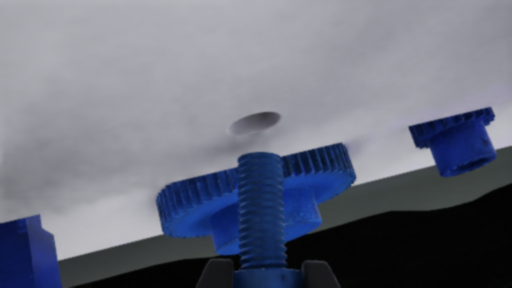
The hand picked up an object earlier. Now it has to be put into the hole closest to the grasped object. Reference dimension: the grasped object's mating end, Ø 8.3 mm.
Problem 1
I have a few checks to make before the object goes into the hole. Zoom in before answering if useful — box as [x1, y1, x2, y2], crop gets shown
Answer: [210, 28, 470, 288]
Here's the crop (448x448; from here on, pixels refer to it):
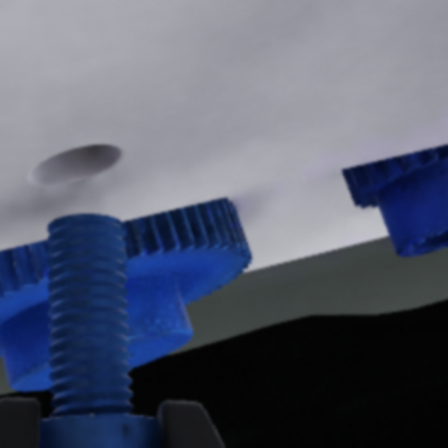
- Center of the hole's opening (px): (75,167)
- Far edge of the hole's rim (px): (80,181)
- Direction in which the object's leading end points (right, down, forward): [-0.03, -0.94, 0.33]
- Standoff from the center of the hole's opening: 4 mm
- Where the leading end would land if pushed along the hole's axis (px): (75,188)
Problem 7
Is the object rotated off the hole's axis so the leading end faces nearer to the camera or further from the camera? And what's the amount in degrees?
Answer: Further, 2°
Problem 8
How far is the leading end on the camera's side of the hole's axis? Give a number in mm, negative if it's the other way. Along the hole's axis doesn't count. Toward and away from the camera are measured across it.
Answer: -6
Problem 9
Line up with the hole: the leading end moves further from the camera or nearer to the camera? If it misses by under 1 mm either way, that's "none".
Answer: Nearer
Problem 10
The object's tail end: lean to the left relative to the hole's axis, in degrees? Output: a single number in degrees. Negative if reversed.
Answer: 14
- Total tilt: 14°
